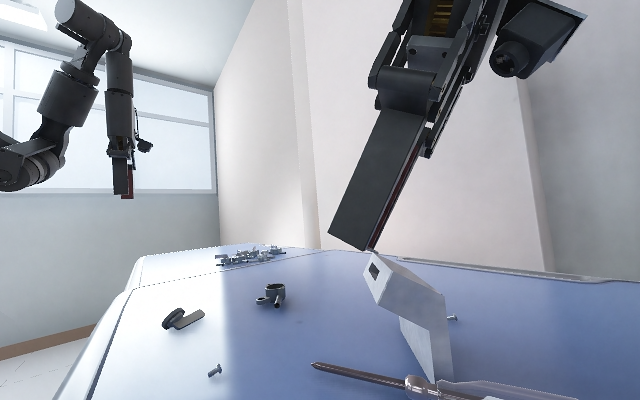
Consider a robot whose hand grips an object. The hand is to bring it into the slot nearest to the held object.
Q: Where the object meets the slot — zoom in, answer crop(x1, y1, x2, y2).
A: crop(330, 210, 430, 310)
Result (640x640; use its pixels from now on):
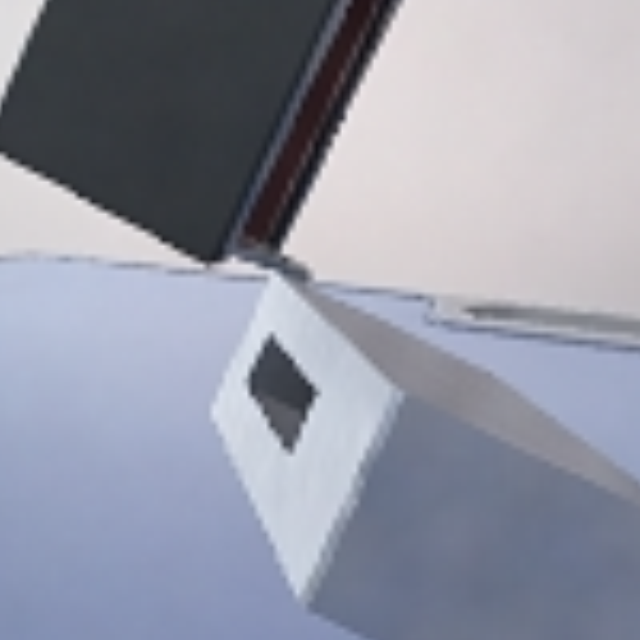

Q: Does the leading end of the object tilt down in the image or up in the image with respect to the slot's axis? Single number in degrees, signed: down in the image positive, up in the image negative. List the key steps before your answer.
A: Leading end at (311, 276)
10 mm back along its center line: (211, 230)
If it were straight, that would be at (211, 229)
The difference has a component of 1.2 px down in the image
At about 10.79 px/mm, that's 1.2 / 10.79 = 0.1 mm
Its tail end leans asin(0.1 / 10) = 1° that way, so its leading end points up in the image
Answer: -1

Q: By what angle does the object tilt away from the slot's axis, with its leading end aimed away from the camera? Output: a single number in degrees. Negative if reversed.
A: 1

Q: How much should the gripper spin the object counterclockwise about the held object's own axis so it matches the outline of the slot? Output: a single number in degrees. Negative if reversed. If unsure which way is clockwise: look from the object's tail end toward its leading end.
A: 2
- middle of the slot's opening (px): (278, 387)
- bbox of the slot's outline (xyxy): [244, 329, 319, 458]
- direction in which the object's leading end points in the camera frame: [0.91, 0.41, -0.06]
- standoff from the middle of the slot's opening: 1.9 mm
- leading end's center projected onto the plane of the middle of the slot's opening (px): (330, 285)
